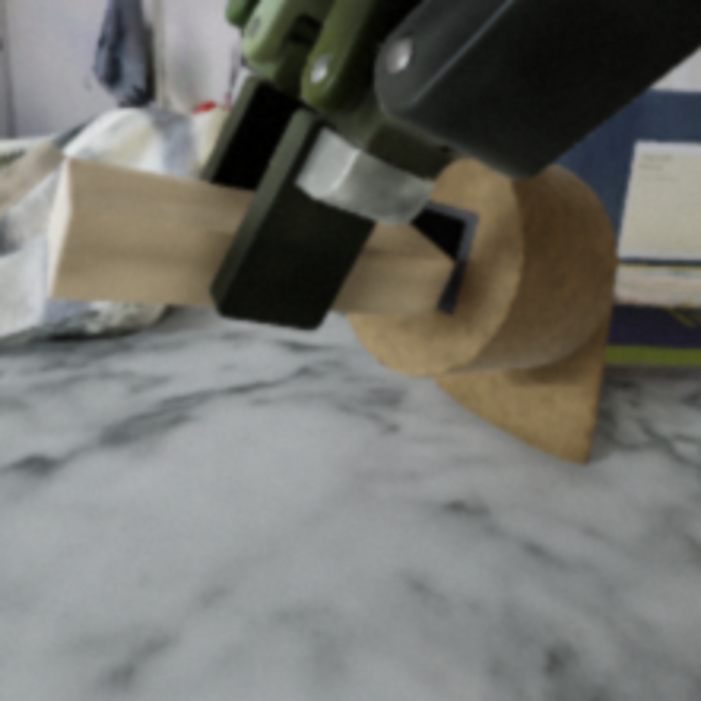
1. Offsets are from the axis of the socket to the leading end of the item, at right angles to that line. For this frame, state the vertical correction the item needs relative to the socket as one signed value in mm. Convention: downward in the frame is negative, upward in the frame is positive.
+5 mm
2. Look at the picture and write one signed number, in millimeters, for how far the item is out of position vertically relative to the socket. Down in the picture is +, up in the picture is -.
+5 mm
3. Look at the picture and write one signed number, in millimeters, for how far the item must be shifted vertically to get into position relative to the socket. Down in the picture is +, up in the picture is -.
-5 mm
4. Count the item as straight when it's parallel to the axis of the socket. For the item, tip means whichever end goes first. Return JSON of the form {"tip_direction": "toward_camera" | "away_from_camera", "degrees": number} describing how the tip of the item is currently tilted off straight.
{"tip_direction": "toward_camera", "degrees": 7}
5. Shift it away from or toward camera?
Away
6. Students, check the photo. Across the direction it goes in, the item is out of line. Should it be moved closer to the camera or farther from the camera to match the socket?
Farther
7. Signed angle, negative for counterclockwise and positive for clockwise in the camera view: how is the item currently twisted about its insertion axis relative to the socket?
13°
